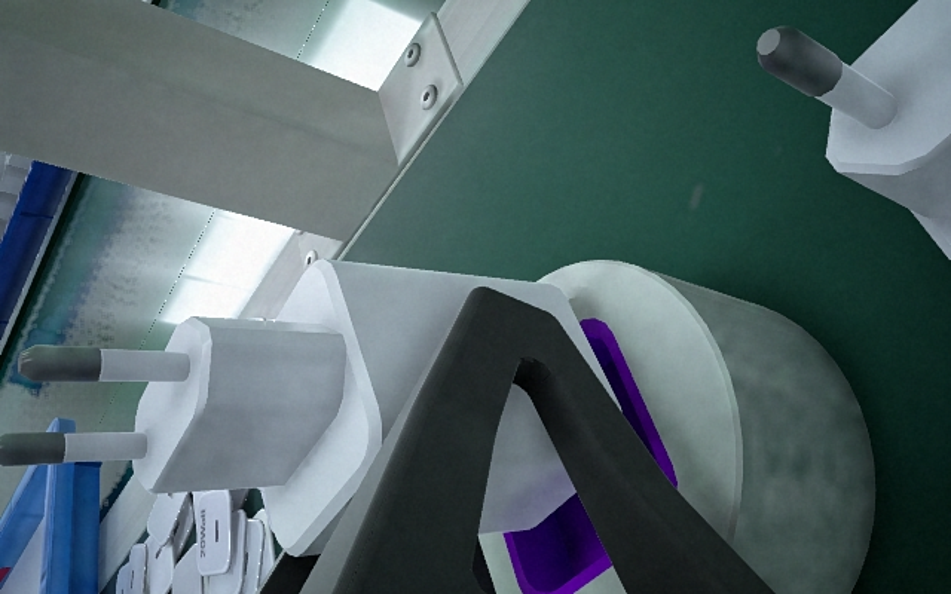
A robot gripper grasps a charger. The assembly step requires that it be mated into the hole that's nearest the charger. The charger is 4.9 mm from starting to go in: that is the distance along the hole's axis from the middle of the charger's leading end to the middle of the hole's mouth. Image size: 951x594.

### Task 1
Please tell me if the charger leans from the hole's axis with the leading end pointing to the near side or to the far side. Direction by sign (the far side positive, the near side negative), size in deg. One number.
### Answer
+1
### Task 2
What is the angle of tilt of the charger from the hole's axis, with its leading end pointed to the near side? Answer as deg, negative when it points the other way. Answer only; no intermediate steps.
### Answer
-1
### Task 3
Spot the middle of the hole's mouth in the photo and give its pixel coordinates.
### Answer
(564, 461)
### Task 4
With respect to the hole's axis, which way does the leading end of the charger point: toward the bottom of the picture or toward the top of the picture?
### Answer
up
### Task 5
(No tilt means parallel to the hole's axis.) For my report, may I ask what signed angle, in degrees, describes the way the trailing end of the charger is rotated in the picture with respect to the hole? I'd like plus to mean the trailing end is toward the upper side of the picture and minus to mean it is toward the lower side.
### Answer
-7°
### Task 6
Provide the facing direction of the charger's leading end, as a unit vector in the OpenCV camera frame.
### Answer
[0.80, 0.07, 0.60]
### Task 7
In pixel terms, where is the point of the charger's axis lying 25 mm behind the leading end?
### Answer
(413, 407)
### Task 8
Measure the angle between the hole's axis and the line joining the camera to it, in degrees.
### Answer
47
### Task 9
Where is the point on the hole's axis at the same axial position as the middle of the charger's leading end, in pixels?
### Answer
(542, 458)
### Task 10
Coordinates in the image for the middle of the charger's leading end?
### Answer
(538, 406)
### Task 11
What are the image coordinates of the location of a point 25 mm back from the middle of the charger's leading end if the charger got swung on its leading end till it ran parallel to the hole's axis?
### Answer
(414, 385)
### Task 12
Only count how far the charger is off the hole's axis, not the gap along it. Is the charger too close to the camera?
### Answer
No.
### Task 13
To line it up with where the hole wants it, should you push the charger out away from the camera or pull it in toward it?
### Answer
Pull in
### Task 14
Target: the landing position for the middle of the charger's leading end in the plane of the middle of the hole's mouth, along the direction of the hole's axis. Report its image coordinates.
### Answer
(559, 410)
